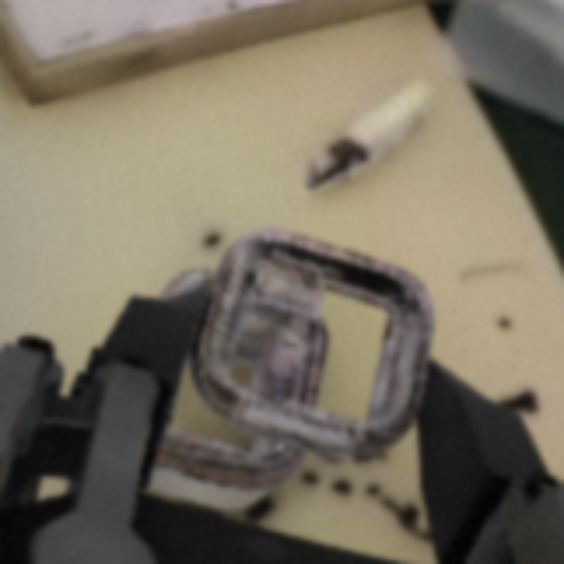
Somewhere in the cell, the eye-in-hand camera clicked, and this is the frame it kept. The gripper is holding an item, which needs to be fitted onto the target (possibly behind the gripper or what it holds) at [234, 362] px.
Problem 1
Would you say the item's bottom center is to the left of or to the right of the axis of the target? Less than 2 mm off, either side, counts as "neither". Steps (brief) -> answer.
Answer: Bottom at (310, 348), target at (234, 362)
Gap along the axis ≈ 9.4 mm
Pushed straight on, it lands at (299, 369)
Its miss has a component of 62.1 px right
Scale that way ≈ 4.4 px/mm
Offset = 62.1 / 4.4 = 14.1 mm
Answer: right
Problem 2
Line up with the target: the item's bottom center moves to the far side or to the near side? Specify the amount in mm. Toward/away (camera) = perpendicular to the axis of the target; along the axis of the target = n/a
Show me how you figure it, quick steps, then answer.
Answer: Bottom at (310, 348), target at (234, 362)
Gap along the axis ≈ 9.4 mm
Pushed straight on, it lands at (299, 369)
Its miss has a component of 22.2 px to the far side
Scale that way ≈ 3.7 px/mm
Offset = 22.2 / 3.7 = 6.0 mm
Answer: 6.0 mm to the near side
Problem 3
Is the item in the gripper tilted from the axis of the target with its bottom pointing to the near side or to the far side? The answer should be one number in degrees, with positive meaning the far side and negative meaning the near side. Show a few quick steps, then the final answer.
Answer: If it were straight, the item would be seen about 35° from end-on
It's seen about 24° from end-on
Its back end leans 35 - 24 = 11° to the near side, so its bottom points to the far side
Answer: 11
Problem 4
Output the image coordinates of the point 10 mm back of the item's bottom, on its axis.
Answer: (321, 332)
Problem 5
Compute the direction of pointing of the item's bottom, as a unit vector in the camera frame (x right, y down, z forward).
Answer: [-0.25, 0.47, 0.85]
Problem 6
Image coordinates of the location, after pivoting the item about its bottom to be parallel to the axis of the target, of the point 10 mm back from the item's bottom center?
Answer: (323, 325)
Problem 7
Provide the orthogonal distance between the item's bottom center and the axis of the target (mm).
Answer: 15.3
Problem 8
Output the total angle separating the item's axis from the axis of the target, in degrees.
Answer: 11
